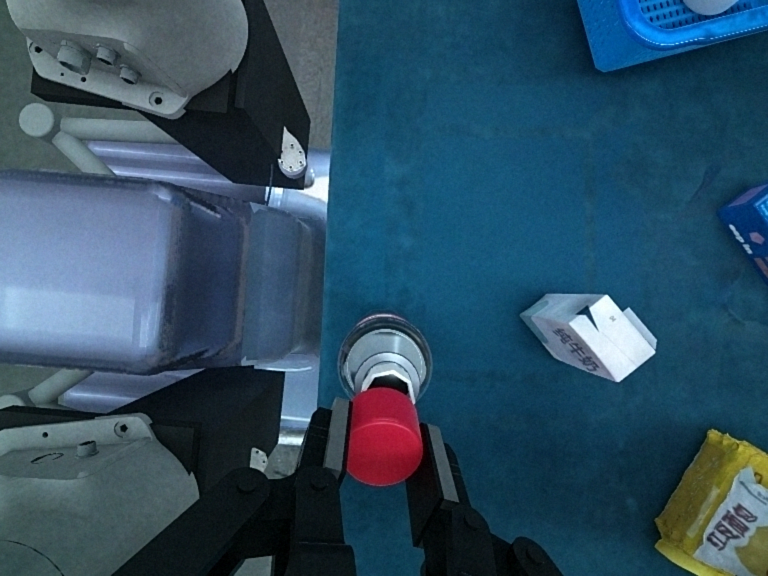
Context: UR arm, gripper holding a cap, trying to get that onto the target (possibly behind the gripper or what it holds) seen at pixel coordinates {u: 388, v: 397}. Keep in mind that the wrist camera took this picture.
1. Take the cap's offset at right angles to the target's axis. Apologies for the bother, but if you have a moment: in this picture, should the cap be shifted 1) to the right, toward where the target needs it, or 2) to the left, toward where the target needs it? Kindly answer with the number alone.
1

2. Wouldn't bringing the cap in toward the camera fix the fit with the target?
Yes

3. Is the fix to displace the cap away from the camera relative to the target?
No

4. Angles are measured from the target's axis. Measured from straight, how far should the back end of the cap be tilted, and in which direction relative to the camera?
18.6°, toward the camera

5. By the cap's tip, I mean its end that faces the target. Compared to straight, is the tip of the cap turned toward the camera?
Yes

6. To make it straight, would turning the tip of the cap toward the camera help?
No
